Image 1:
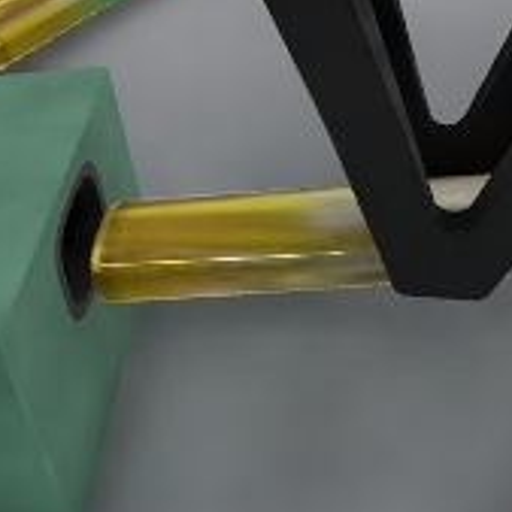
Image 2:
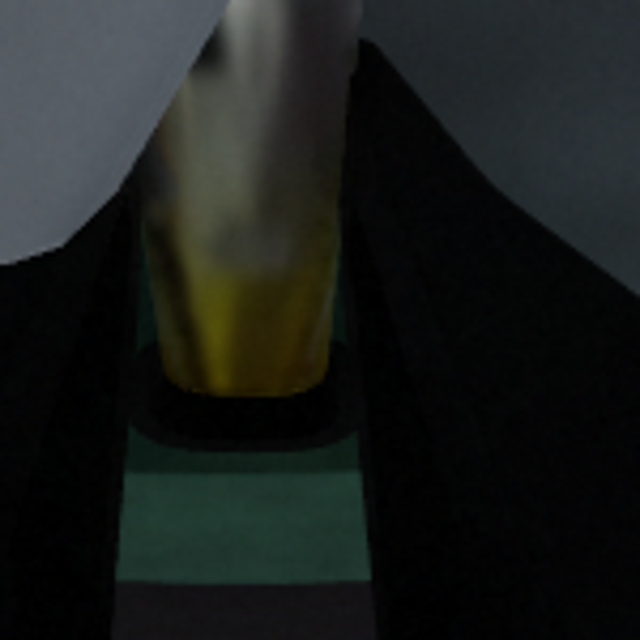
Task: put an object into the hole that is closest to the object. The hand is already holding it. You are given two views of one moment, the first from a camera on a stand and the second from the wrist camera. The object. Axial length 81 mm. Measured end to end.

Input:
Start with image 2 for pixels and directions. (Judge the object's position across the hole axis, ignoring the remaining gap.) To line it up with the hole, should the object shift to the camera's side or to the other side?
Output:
the camera's side
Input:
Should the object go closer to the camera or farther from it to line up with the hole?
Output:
Closer
